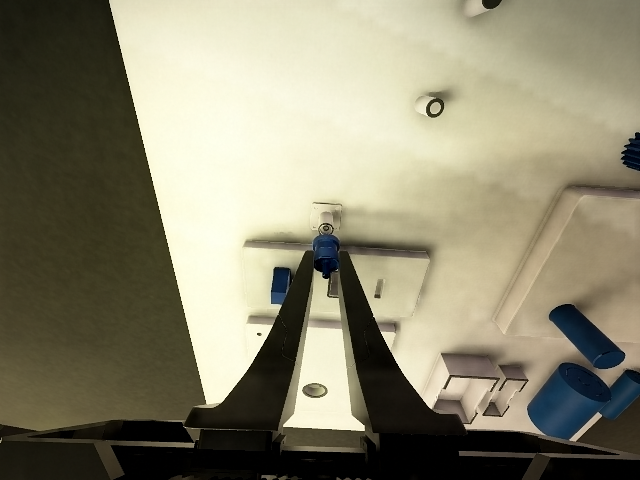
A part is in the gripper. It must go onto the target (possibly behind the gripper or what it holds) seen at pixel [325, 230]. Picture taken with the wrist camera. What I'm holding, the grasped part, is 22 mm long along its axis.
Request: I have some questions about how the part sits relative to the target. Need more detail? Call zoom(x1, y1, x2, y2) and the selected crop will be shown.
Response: zoom(280, 200, 380, 300)
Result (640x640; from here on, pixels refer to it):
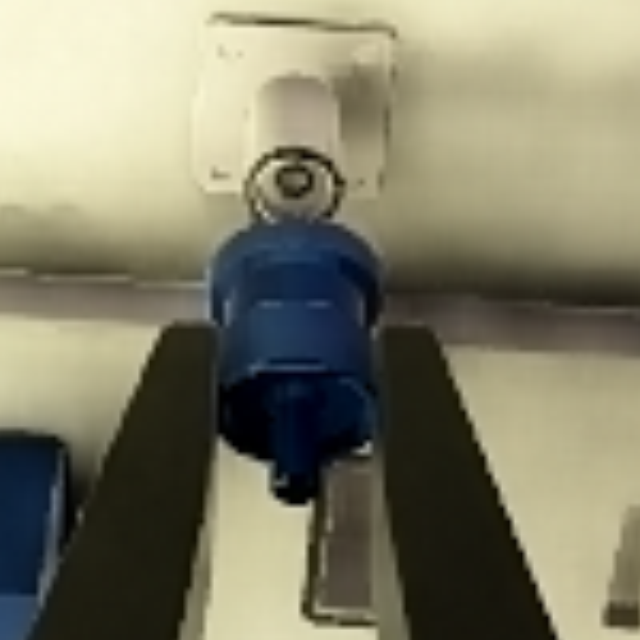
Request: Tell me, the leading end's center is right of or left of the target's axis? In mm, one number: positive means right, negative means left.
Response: 0.0
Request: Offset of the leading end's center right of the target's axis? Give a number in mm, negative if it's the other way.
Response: 0.0
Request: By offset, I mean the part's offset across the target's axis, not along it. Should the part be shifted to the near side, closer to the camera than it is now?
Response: Yes
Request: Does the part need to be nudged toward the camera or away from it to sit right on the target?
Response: Toward it
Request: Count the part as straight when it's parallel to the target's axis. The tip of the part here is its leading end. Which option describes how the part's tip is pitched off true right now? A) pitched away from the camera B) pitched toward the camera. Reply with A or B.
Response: B
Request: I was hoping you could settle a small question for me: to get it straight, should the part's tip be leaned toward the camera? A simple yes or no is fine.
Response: No
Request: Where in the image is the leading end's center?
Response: (295, 275)
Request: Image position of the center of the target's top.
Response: (294, 192)
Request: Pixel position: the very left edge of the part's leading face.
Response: (206, 275)
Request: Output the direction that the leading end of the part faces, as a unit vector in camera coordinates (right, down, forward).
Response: [0.01, -0.72, 0.69]
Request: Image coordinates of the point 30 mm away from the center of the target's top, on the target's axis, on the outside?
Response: (295, 392)
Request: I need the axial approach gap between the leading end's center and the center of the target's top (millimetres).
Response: 10.1
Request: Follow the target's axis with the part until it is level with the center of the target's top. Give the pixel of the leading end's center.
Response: (294, 215)
